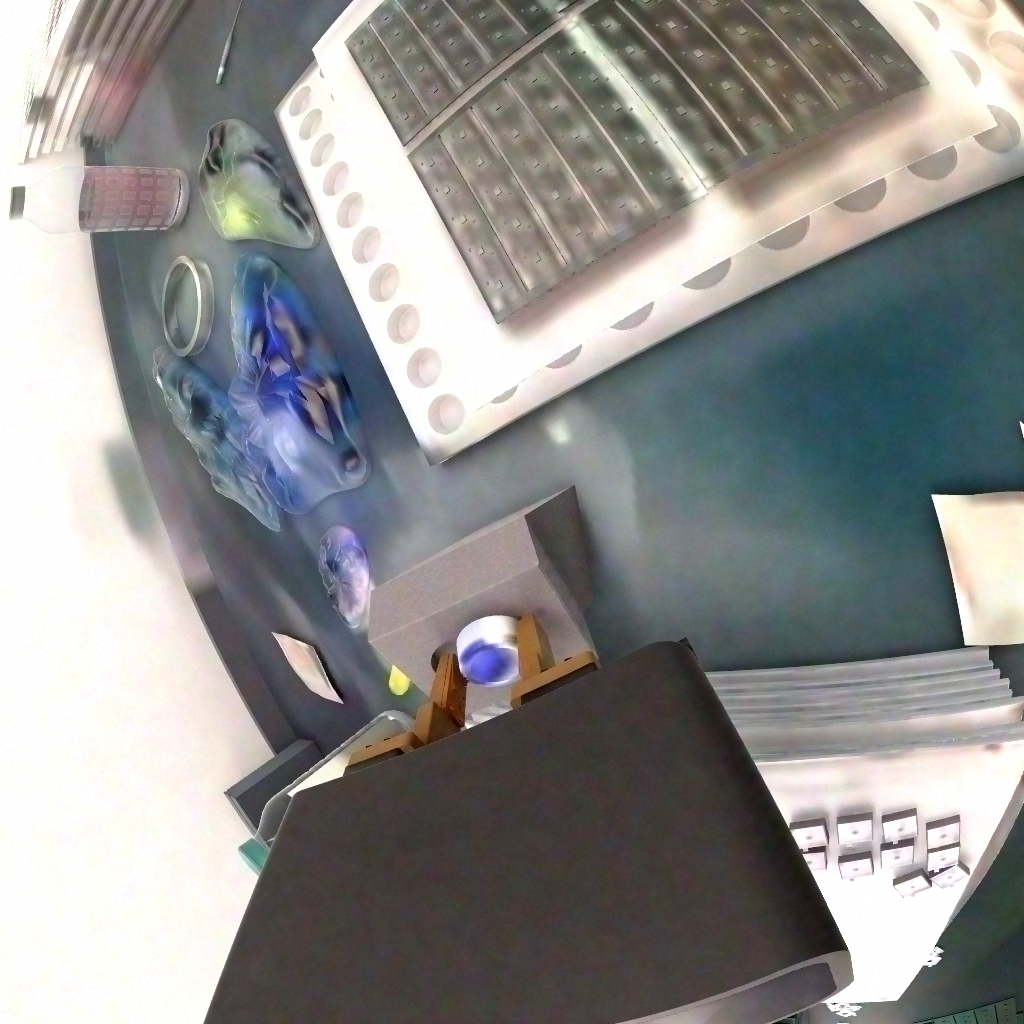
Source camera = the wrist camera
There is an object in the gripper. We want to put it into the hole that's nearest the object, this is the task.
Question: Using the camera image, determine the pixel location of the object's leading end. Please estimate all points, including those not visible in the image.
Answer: (493, 641)
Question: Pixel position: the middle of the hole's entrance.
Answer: (467, 660)
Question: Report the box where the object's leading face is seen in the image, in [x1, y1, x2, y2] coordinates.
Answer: [456, 615, 529, 664]
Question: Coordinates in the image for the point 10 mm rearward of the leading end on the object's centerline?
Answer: (496, 659)
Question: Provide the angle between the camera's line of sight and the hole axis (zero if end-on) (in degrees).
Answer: 50.9
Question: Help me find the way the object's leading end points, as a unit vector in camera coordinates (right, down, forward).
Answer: [-0.17, -0.56, 0.81]
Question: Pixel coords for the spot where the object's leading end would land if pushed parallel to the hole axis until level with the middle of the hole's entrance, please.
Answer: (492, 636)
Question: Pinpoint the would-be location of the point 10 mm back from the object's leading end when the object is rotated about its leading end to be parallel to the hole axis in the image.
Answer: (496, 659)
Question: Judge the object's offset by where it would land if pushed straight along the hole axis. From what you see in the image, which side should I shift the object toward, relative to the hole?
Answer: The left
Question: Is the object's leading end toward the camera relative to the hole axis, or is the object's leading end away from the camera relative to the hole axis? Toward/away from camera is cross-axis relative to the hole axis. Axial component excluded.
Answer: Toward
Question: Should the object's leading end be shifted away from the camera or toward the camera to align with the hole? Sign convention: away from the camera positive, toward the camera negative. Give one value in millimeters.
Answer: 13.9
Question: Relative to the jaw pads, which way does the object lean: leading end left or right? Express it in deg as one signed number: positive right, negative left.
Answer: -0.1
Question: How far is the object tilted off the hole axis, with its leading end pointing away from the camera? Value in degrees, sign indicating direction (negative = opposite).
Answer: -0.2
